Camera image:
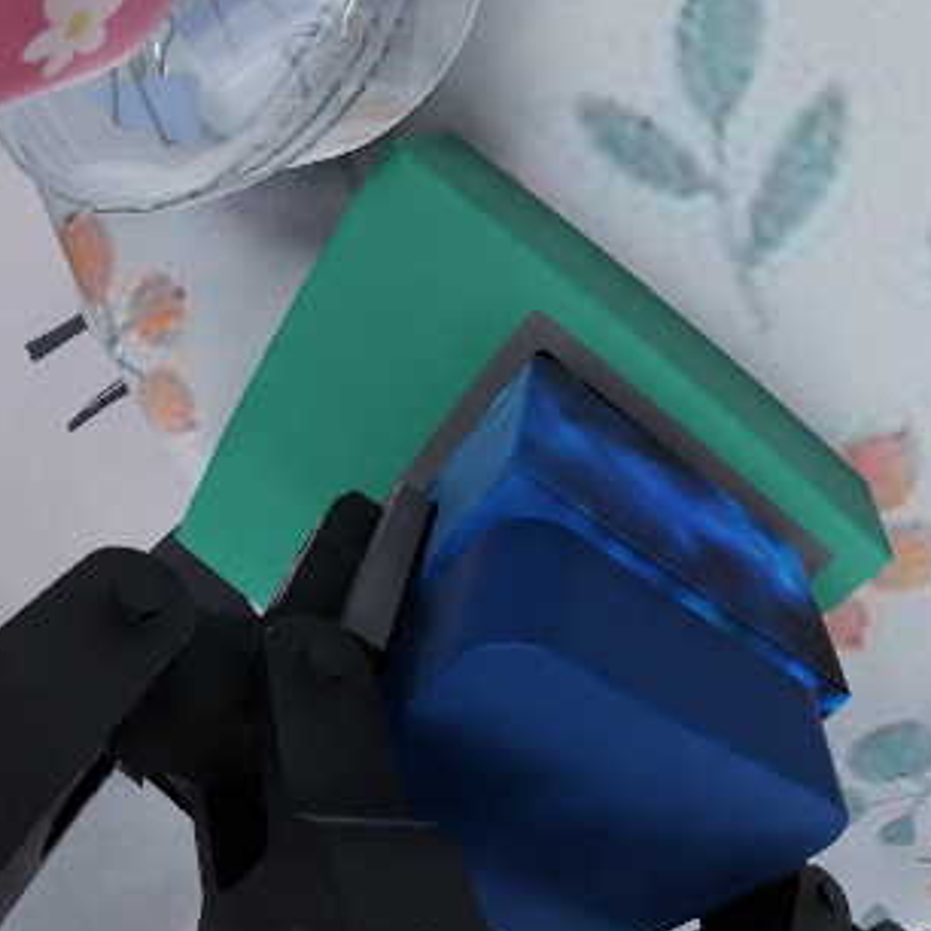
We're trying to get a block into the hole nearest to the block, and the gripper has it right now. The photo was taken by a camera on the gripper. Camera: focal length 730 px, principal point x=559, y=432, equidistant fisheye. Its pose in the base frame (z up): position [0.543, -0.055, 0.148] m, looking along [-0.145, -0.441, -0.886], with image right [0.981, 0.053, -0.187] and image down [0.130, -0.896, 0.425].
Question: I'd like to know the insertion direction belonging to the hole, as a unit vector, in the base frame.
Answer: [0.00, 0.00, -1.00]

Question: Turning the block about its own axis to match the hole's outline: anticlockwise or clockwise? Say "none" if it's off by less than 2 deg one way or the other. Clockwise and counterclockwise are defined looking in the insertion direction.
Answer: none

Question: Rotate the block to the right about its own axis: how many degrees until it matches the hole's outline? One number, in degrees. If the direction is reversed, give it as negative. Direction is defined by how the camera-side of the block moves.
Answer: -1

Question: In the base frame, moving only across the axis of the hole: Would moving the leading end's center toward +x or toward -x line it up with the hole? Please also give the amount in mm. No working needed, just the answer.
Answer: 0.3 mm -x

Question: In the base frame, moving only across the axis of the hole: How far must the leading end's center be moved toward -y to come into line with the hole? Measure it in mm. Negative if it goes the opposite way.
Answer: 2.6

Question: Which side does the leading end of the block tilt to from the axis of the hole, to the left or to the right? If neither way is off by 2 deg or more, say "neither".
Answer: left

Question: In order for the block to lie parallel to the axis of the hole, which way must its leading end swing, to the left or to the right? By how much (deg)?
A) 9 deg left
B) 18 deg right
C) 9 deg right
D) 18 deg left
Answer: C
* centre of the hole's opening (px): x=571, y=562
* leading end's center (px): x=567, y=572
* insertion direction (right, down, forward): [0.19, -0.42, 0.89]
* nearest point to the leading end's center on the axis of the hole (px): x=565, y=582
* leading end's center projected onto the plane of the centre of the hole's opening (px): x=574, y=552
